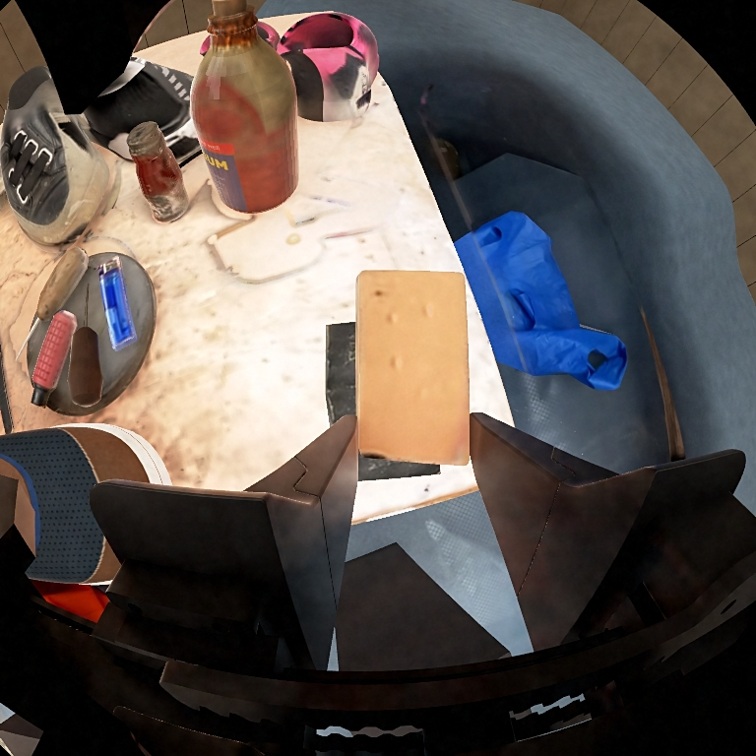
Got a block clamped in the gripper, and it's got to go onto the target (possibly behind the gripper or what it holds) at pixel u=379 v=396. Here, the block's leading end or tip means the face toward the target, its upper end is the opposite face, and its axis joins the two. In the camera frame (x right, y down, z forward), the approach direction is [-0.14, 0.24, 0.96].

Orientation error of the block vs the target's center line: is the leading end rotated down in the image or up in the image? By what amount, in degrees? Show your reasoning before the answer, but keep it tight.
Leading end at (406, 362)
10 mm back along its center line: (411, 359)
If it were straight, that would be at (413, 353)
The difference has a component of 5.0 px down in the image
At about 3.08 px/mm, that's 5.0 / 3.08 = 1.6 mm
Its upper end leans asin(1.6 / 10) = 9° that way, so its leading end points up in the image
So: up, 9°
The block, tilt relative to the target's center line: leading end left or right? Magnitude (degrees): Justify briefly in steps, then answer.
Leading end at (406, 362)
10 mm back along its center line: (411, 359)
If it were straight, that would be at (413, 353)
The difference has a component of 2.3 px left
At about 3.14 px/mm, that's 2.3 / 3.14 = 0.7 mm
Its upper end leans asin(0.7 / 10) = 4° that way, so its leading end points right
So: right, 4°
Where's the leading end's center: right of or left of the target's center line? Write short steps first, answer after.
Leading end at (406, 362), target at (379, 396)
Gap along the axis ≈ 114.0 mm
Pushed straight on, it lands at (367, 411)
Its miss has a component of 11.5 px left
Scale that way ≈ 1.54 px/mm
Offset = 11.5 / 1.54 = 7.5 mm
So: left
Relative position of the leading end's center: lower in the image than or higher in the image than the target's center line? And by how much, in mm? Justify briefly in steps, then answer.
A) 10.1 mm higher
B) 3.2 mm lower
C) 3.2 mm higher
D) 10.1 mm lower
Leading end at (406, 362), target at (379, 396)
Gap along the axis ≈ 114.0 mm
Pushed straight on, it lands at (367, 411)
Its miss has a component of 15.5 px down in the image
Scale that way ≈ 1.53 px/mm
Offset = 15.5 / 1.53 = 10.1 mm
So: D
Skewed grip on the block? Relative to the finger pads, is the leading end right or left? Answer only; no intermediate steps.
left
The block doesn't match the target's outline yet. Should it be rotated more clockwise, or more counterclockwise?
It should be rotated more counterclockwise.
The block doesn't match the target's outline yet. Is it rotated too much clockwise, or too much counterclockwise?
It's rotated too much clockwise.
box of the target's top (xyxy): [319, 315, 442, 487]
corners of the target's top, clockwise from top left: (319, 321), (418, 315), (442, 473), (335, 487)
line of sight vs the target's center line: 14°
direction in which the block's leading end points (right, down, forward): [-0.07, 0.08, 0.99]
